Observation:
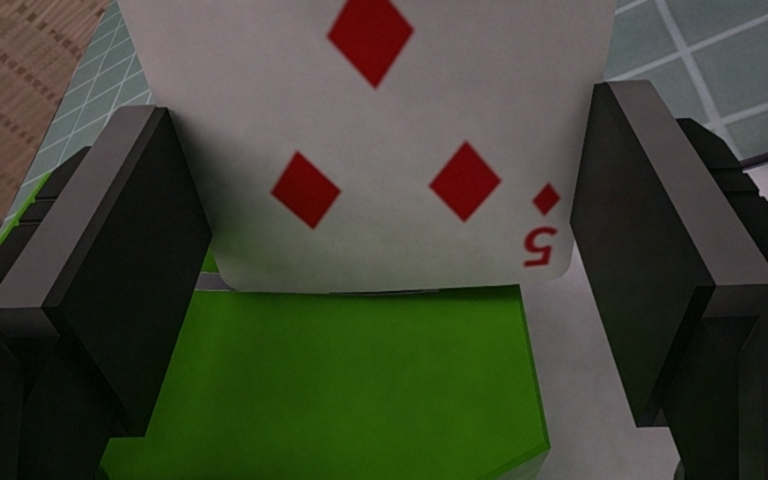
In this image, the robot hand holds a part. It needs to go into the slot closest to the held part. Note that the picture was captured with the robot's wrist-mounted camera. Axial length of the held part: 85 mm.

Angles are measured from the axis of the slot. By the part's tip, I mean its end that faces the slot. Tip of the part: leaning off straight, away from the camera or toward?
Toward
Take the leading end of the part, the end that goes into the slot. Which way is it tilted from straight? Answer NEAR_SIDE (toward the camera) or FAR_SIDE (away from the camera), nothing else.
NEAR_SIDE
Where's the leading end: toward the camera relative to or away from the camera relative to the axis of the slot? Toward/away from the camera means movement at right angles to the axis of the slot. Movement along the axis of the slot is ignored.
toward
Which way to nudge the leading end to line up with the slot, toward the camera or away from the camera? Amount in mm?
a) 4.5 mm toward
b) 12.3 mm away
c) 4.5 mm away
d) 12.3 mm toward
c
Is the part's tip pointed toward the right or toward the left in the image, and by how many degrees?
Toward the right, 7.8°
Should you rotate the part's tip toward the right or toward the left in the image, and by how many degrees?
Toward the left, 7.8°
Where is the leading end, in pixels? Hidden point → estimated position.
(393, 287)
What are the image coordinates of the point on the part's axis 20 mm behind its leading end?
(384, 189)
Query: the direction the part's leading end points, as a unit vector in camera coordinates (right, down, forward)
[0.07, 0.74, 0.67]
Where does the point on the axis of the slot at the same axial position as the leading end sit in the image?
(250, 269)
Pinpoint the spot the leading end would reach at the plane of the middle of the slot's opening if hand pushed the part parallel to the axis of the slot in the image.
(391, 301)
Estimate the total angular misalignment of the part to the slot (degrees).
8.0
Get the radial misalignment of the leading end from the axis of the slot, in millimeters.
23.4
